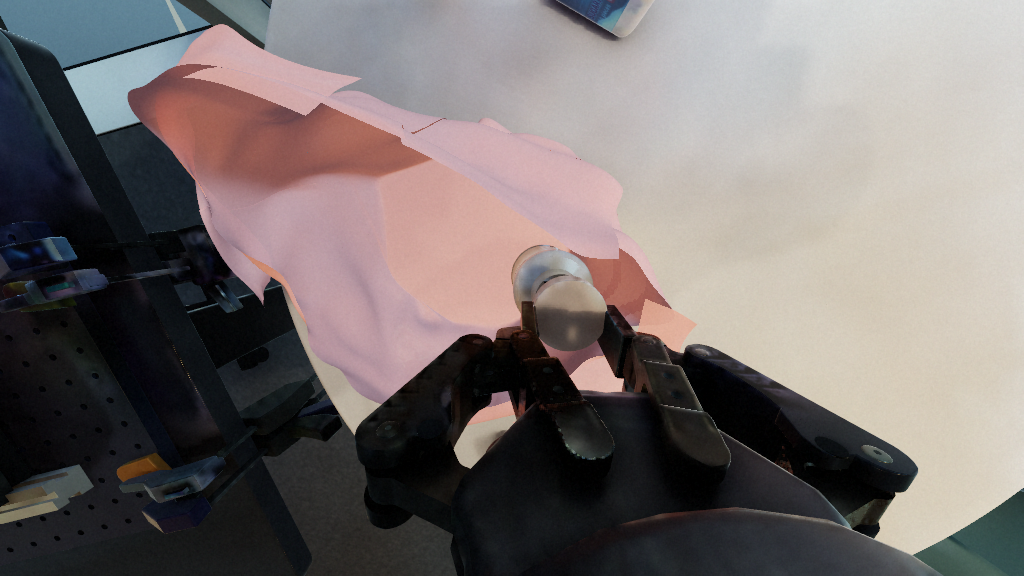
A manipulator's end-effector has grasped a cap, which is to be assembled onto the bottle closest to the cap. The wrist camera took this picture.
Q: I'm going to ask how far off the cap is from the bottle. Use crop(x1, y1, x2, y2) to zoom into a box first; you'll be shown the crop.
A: crop(510, 250, 620, 360)
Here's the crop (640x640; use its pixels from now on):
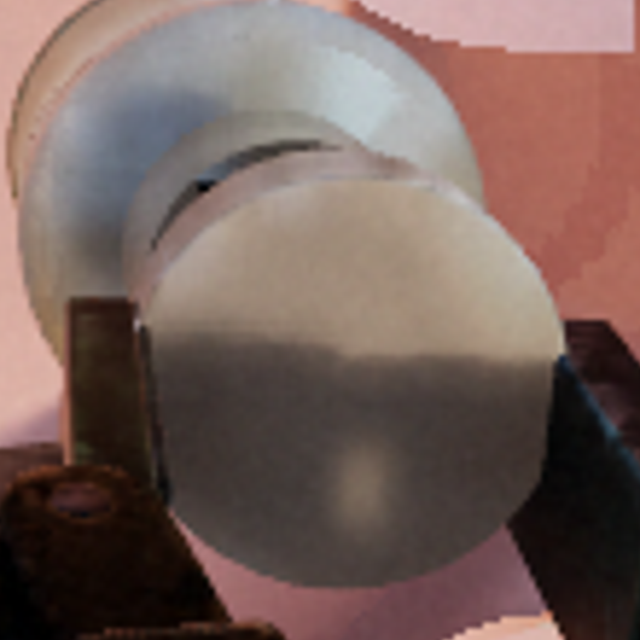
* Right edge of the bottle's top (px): (439, 284)
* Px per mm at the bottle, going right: 9.6
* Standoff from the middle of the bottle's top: 16 mm
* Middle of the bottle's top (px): (291, 285)
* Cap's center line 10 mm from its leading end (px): (343, 381)
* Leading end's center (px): (329, 348)
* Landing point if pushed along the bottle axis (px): (298, 308)
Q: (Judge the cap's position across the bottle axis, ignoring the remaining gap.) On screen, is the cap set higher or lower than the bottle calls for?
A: lower
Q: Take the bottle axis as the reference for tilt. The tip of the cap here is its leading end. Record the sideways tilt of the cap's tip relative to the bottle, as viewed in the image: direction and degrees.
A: Right, 5°
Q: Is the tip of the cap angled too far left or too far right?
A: Too far right
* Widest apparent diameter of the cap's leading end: 412 px
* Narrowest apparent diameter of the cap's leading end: 387 px
